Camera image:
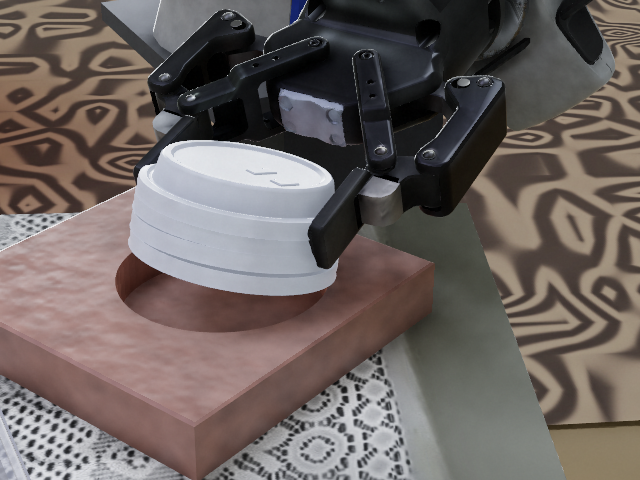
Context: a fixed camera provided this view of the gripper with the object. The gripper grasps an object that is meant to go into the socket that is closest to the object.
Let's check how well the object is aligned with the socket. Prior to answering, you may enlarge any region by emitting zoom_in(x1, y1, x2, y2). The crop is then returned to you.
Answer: zoom_in(40, 90, 430, 480)
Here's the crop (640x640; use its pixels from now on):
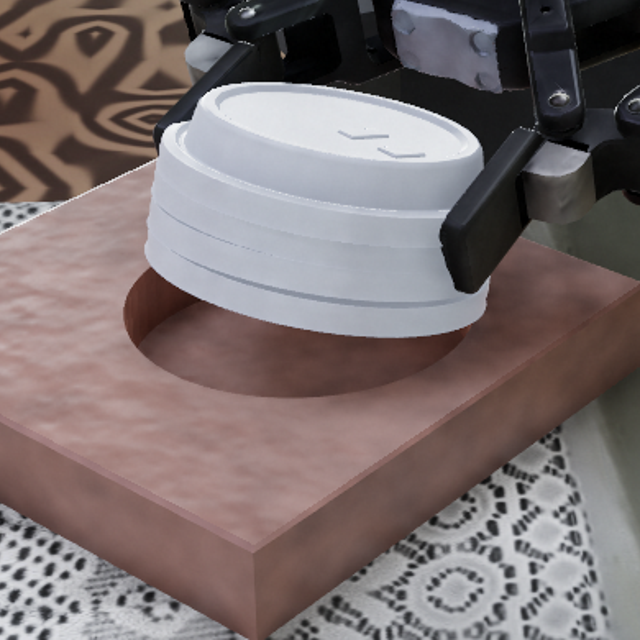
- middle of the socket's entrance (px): (300,303)
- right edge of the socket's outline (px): (475,298)
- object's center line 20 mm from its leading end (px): (330,196)
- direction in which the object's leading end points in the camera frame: [-0.18, 0.95, 0.27]
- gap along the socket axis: 11 mm
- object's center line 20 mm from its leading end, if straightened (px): (314,201)
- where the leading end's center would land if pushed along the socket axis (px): (317,314)
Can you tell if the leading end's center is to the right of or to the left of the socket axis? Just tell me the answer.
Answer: right
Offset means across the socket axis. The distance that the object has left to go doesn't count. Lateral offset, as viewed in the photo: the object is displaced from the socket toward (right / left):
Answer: Right
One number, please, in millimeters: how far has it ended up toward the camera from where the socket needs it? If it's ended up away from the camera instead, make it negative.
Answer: +5 mm
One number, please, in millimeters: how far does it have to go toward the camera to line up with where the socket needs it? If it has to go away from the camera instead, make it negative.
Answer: -5 mm
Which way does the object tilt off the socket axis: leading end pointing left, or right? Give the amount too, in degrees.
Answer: 11 degrees left
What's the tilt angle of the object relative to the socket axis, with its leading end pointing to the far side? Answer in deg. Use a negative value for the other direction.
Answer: -12
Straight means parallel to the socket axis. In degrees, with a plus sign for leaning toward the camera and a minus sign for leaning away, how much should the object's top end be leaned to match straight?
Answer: +12°
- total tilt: 16 degrees
